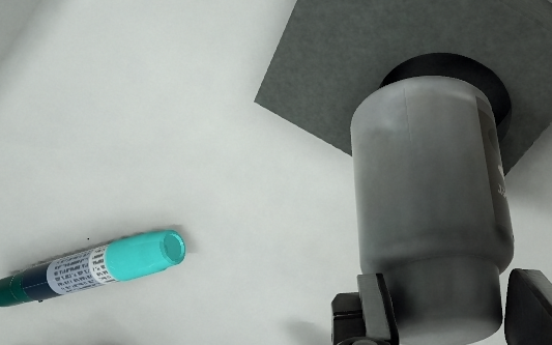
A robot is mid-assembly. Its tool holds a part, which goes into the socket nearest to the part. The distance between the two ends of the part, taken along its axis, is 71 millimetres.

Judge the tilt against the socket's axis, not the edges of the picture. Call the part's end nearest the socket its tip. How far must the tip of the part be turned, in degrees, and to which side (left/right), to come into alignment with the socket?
18 degrees, right
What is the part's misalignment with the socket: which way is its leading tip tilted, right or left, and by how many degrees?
Left, 18 degrees
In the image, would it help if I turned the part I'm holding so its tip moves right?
Yes
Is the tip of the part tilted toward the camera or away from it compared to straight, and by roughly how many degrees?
Toward the camera, 20°
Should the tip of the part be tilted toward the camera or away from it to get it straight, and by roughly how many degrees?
Away from the camera, 20°
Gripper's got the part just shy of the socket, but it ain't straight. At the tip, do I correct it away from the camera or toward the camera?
Away
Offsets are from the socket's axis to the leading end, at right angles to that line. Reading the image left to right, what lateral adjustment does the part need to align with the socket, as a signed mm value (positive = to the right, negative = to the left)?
+6 mm
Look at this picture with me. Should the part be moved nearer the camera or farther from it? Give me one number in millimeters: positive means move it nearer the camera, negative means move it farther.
-2 mm
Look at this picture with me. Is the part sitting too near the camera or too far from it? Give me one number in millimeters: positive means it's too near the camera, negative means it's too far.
+2 mm
